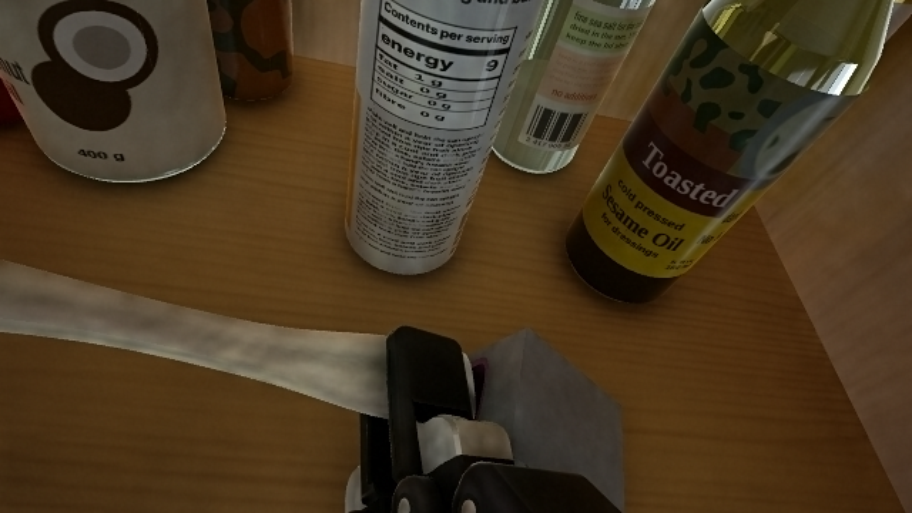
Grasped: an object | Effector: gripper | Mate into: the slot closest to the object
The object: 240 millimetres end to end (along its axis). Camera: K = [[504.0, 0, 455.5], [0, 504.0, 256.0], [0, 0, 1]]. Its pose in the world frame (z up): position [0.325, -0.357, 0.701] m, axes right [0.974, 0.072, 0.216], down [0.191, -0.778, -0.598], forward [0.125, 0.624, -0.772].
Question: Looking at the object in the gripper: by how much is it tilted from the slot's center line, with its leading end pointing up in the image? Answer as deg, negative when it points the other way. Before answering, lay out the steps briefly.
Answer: Leading end at [467, 389]
50 mm back along its center line: [299, 364]
If it were straight, that would be at [326, 287]
The difference has a component of 76.6 px down in the image
At about 4.33 px/mm, that's 76.6 / 4.33 = 17.7 mm
Its rear end leans asin(17.7 / 50) = 21° that way, so its leading end points up in the image
=> +21
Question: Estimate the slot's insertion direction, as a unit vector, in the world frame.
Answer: [0.85, -0.20, -0.49]
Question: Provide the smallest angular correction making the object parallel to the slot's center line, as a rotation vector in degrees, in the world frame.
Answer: [-11, 4, -20]
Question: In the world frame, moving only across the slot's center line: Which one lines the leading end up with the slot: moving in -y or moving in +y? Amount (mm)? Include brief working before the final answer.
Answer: Move down in the image ≈ 1.2 mm, along [-0.43, -0.78, -0.44]
Move away from the camera ≈ 5.3 mm, along [-0.30, 0.59, -0.75]
y: 1.2 × -0.78 + 5.3 × 0.59 = 2.2 mm
=> +y, 2.2 mm
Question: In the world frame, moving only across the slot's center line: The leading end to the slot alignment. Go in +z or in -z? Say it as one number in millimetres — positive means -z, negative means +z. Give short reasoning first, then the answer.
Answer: Move down in the image ≈ 1.2 mm, along [-0.43, -0.78, -0.44]
Move away from the camera ≈ 5.3 mm, along [-0.30, 0.59, -0.75]
z: 1.2 × -0.44 + 5.3 × -0.75 = -4.5 mm
=> +4.5
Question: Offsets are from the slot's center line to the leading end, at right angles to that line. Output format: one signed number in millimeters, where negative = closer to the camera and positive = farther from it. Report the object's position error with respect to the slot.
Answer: -5.3
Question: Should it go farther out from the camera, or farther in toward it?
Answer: Farther out from the camera, 5.3 mm.
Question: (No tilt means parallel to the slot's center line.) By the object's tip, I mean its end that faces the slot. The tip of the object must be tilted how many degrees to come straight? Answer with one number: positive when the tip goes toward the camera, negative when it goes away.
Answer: +11°
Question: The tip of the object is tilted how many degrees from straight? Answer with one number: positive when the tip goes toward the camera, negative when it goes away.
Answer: -11°
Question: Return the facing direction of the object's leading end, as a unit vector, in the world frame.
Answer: [0.88, 0.20, -0.42]
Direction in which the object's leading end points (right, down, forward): [0.78, 0.26, 0.56]
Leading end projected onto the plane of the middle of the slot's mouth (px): [480, 399]
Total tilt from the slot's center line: 23°
